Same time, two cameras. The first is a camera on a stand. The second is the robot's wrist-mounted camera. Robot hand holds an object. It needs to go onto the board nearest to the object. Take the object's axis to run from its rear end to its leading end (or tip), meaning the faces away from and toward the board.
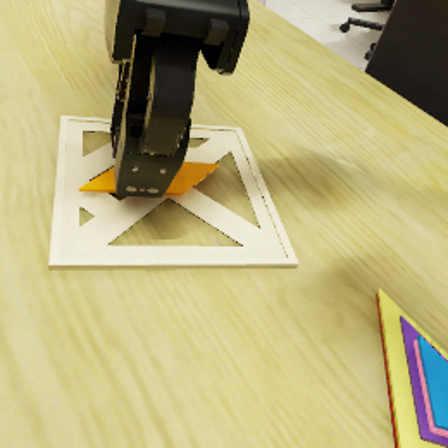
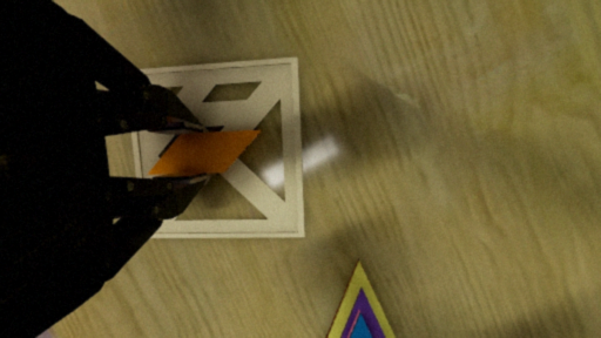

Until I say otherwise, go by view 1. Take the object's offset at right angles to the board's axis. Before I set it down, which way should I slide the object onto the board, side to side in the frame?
Right
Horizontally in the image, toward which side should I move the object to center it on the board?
The right.
